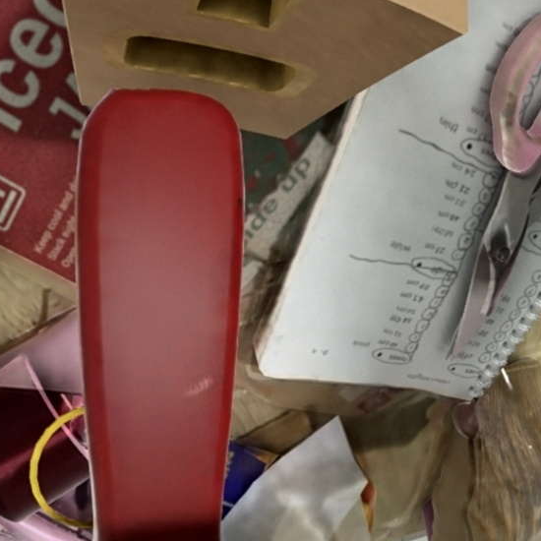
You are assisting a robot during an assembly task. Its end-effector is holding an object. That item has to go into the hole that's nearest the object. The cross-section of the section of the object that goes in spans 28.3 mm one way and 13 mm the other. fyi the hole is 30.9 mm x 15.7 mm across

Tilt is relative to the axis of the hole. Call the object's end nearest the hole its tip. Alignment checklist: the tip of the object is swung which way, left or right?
left

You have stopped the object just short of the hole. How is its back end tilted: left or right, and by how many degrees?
Right, 7°

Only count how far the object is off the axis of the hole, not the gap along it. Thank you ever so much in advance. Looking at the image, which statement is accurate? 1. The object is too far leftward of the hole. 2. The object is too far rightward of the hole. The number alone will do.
1

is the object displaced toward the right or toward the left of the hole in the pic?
toward the left

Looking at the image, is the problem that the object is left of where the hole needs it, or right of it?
It's left of it.

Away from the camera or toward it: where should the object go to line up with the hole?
Away from it

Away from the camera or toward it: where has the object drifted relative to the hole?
Toward it

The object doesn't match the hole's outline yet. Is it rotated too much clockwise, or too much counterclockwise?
It's rotated too much clockwise.
